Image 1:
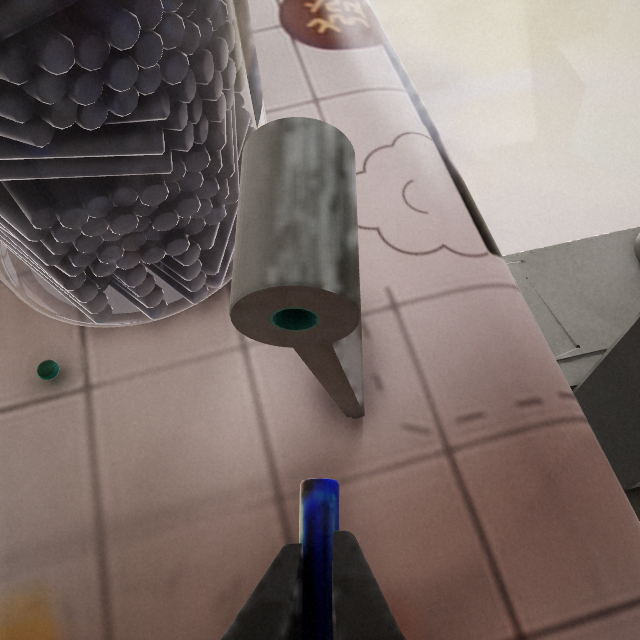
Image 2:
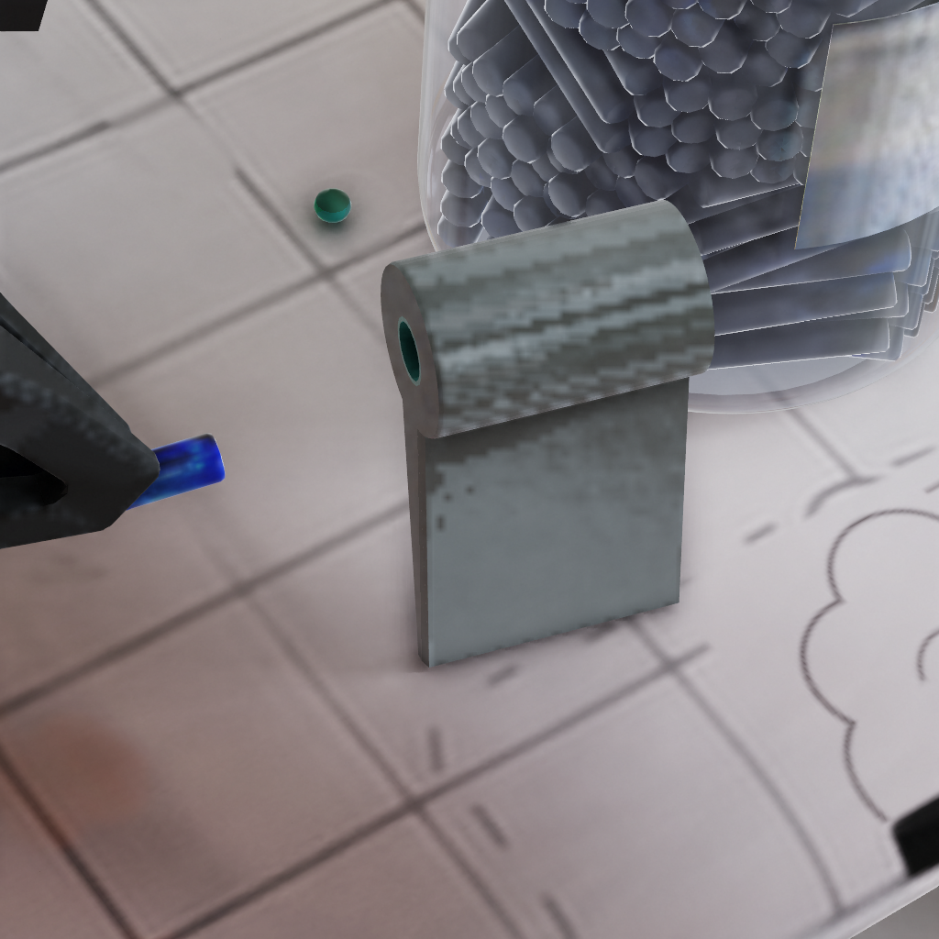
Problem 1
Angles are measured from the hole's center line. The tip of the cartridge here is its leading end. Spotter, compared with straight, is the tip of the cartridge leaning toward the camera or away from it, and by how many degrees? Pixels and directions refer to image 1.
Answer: Toward the camera, 6°

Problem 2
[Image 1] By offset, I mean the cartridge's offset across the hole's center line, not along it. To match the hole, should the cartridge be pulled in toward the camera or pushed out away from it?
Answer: Pulled in

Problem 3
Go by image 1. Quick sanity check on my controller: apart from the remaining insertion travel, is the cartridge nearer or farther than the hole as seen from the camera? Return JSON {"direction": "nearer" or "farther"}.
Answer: {"direction": "farther"}

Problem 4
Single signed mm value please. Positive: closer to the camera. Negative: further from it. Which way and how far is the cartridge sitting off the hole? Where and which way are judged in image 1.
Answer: -7.2

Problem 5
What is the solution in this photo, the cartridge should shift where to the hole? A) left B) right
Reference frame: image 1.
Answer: A

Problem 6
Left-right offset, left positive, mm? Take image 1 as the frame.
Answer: -5.2 mm

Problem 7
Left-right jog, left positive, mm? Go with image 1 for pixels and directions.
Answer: 5.2 mm
